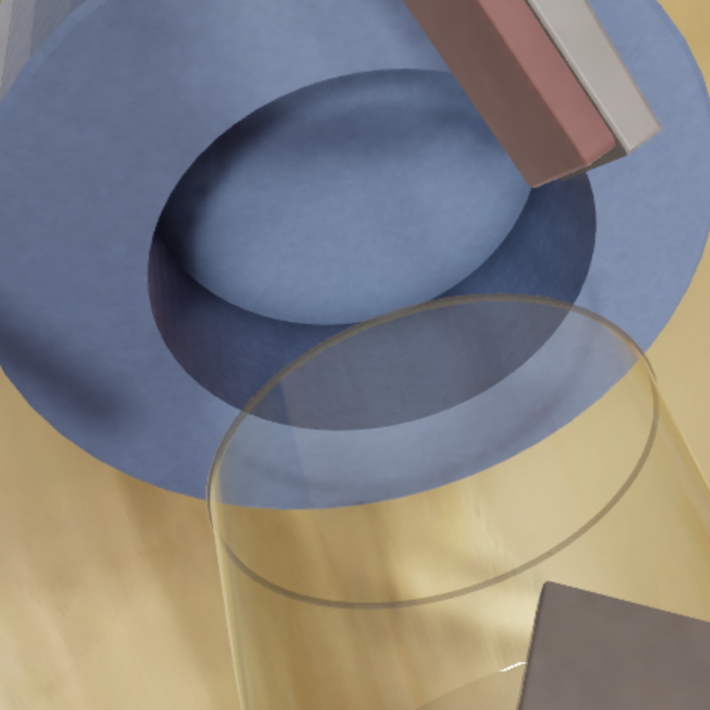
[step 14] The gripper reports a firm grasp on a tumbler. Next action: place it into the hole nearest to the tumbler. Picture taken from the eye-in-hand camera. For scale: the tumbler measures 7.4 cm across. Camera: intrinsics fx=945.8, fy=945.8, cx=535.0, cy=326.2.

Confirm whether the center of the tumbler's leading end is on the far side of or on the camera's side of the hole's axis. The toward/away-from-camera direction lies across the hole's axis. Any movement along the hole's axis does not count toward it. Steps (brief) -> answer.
Leading end at [447, 469], hole at [388, 275]
Gap along the axis ≈ 30.3 mm
Pushed straight in, it lands at [404, 345]
Its miss has a component of 71.7 px away from the camera
Scale that way ≈ 4.16 px/mm
Offset = 71.7 / 4.16 = 17.2 mm
Answer: far side
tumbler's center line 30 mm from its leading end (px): [500, 632]
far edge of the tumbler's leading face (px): [486, 583]
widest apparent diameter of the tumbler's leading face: 468 px
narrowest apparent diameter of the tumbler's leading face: 288 px
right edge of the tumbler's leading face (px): [658, 395]
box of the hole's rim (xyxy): [148, 69, 594, 430]
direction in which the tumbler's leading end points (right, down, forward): [-0.31, -0.65, 0.69]
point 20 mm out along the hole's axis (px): [415, 353]
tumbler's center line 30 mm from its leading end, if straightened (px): [502, 631]
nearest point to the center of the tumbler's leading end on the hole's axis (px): [431, 400]
